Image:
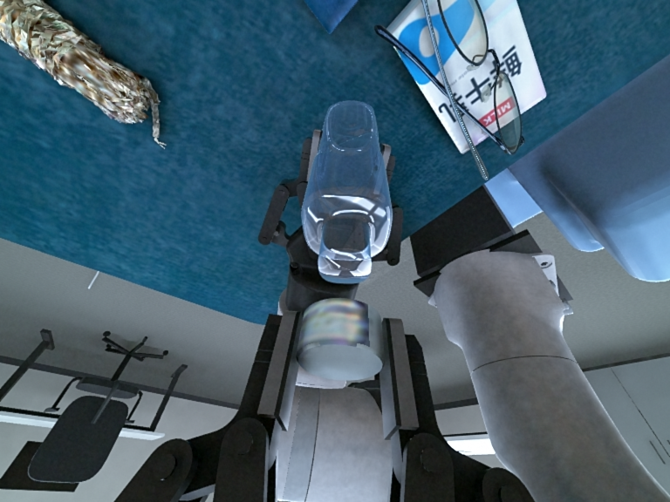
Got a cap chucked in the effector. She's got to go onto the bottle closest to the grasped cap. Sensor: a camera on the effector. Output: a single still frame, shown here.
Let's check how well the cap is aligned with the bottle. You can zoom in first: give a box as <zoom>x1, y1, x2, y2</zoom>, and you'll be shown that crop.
<zoom>240, 220, 450, 430</zoom>
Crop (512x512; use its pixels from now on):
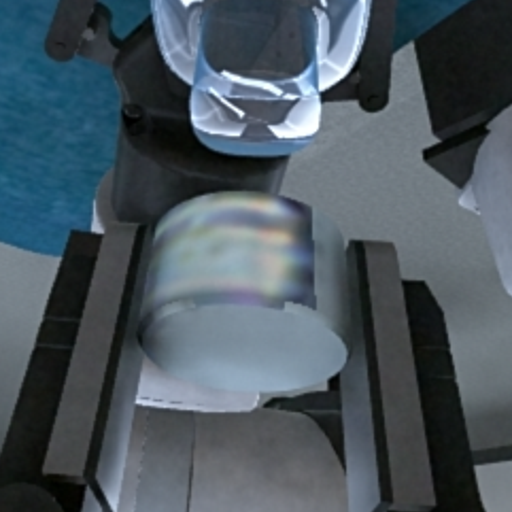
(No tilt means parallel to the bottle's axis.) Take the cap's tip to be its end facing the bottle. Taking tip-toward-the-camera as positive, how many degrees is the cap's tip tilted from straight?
-3 degrees
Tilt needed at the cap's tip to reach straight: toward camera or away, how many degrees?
Toward, 3°
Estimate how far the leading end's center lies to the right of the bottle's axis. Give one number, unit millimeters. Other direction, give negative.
0.0
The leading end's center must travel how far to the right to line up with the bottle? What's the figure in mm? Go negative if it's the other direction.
0.0
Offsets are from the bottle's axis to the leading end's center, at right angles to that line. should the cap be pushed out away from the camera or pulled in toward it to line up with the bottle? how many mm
pulled in toward the camera, 6.8 mm
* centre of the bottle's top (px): (254, 117)
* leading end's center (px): (248, 248)
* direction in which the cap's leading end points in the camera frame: [0.06, -0.69, 0.72]
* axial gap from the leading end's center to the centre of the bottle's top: 24.3 mm
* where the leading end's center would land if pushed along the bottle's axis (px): (253, 138)
